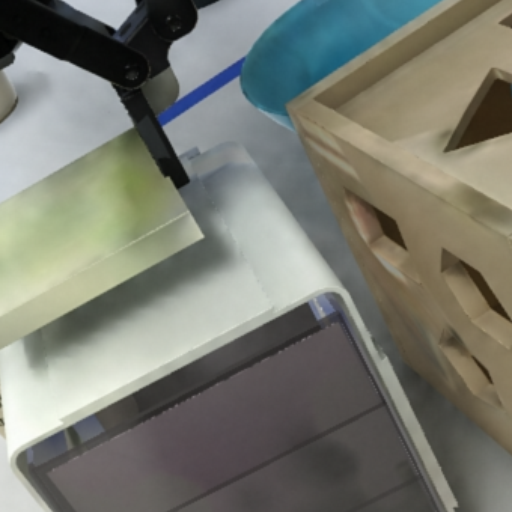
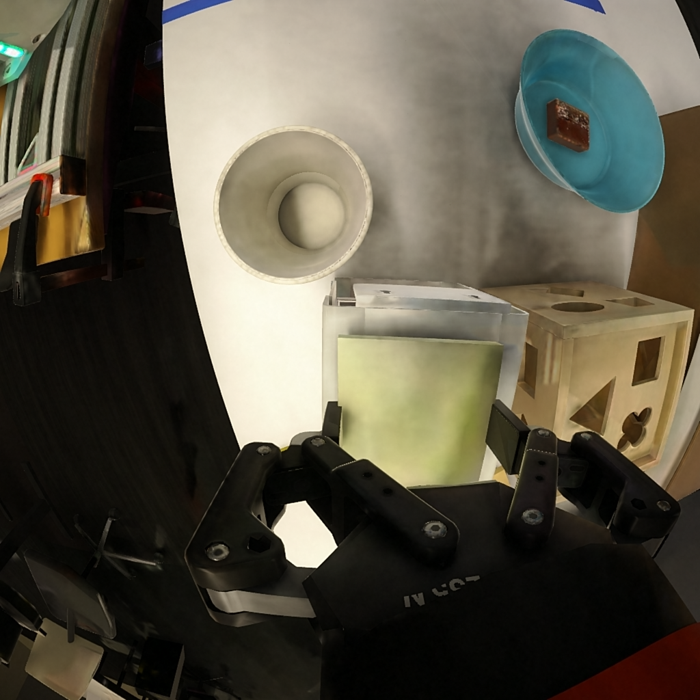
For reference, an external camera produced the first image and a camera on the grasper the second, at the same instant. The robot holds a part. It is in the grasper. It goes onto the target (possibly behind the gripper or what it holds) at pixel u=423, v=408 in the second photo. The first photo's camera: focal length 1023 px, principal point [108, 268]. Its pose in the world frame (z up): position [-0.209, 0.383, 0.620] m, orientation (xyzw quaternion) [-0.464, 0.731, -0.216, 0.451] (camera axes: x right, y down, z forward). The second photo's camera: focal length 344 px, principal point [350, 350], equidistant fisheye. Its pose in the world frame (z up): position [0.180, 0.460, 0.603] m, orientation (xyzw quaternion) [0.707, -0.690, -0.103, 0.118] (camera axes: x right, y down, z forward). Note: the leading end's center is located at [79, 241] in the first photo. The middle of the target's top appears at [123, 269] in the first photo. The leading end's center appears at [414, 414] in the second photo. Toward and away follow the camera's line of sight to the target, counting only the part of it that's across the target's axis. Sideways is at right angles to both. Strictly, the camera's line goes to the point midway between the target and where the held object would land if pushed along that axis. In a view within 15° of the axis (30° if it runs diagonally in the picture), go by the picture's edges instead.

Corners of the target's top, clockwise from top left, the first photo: [13, 243], [183, 148], [275, 305], [45, 428]
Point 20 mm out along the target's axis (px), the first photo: [96, 225]
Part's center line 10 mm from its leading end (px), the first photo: [65, 218]
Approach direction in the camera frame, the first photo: [0.46, 0.73, 0.50]
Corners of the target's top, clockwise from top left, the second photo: [356, 295], [504, 302], [468, 487], [349, 492]
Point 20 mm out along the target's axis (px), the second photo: [431, 426]
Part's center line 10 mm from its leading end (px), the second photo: [418, 424]
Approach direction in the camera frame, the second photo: [-0.02, -0.31, 0.95]
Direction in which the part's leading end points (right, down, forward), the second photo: [0.00, -0.29, 0.96]
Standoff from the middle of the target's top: 15.7 mm
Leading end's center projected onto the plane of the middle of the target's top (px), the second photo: [409, 400]
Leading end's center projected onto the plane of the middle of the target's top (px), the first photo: [100, 274]
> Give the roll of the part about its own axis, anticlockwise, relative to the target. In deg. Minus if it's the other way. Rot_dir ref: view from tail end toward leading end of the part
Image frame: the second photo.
+1.2
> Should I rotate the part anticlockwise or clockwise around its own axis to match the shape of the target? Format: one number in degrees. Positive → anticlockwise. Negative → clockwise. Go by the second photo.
-1.2
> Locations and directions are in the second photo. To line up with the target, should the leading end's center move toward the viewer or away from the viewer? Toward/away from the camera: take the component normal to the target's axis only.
Away
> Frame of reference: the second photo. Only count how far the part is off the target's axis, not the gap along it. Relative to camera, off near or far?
Near
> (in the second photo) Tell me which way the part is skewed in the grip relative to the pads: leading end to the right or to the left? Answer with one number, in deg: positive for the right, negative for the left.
-0.1
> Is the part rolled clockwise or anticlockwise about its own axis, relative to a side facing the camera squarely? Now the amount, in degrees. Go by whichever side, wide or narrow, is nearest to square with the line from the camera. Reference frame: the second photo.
22.8° clockwise
